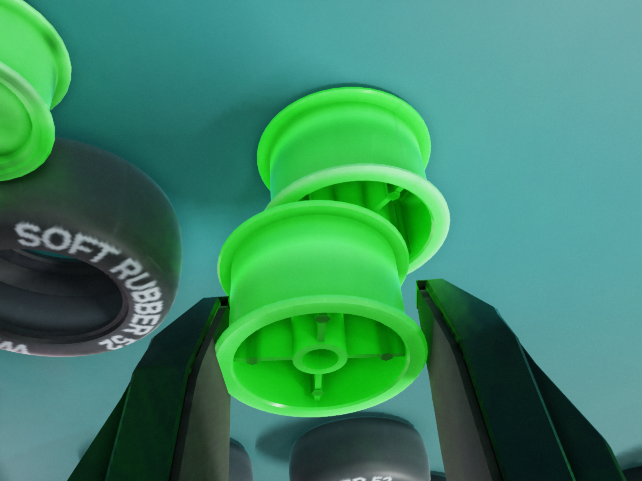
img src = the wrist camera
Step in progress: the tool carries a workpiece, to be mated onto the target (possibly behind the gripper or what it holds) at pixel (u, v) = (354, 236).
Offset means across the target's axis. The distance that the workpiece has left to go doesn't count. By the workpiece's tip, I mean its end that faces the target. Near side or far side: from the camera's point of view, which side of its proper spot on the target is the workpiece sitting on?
Far side

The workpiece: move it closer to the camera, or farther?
Closer

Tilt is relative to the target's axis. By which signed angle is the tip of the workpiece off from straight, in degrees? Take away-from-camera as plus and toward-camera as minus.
+4°

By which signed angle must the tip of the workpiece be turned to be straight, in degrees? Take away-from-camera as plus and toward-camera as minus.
-4°

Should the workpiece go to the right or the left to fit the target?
It should go to the right.

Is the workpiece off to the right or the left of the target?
It's off to the left.

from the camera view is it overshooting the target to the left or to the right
to the left
